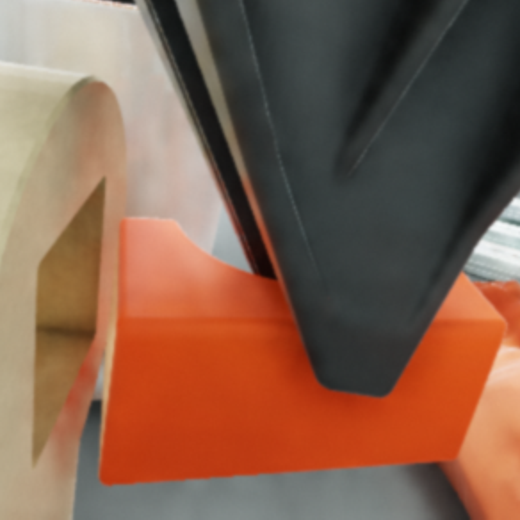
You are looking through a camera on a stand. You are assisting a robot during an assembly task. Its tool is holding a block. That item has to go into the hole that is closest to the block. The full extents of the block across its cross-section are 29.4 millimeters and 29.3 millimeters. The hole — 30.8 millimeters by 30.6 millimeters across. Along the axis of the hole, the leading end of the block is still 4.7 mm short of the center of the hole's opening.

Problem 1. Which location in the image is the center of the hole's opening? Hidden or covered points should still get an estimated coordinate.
[73, 307]
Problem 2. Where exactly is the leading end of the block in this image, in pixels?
[109, 340]
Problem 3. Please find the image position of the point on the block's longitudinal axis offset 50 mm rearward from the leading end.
[397, 340]
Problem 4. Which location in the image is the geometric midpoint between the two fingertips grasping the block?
[327, 361]
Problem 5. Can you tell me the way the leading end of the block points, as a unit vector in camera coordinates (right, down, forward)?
[-0.94, -0.09, -0.32]
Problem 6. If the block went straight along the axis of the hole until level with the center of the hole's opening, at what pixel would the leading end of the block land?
[78, 337]
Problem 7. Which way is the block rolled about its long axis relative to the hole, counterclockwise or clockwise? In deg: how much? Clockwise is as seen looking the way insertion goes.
counterclockwise, 2 degrees
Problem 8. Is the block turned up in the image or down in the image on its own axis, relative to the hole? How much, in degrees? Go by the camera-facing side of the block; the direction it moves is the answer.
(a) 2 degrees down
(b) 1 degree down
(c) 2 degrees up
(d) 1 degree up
a
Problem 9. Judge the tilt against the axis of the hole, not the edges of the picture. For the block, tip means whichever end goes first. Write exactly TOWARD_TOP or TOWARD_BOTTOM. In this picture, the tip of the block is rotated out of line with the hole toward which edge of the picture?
TOWARD_BOTTOM
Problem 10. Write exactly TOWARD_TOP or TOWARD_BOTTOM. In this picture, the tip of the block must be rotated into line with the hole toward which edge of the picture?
TOWARD_TOP
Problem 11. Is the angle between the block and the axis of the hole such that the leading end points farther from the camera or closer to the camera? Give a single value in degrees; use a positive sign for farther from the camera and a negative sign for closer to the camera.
-11
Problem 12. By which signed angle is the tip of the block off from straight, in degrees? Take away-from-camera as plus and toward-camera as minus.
-11°
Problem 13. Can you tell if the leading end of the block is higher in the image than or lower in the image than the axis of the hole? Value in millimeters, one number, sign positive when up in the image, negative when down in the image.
-4.2
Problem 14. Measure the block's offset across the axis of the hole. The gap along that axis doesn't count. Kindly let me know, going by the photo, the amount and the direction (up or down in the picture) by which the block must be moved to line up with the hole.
Up, 4.2 mm
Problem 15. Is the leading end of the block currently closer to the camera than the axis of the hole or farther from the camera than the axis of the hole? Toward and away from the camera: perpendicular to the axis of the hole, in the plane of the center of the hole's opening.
farther
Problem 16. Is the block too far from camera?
Yes
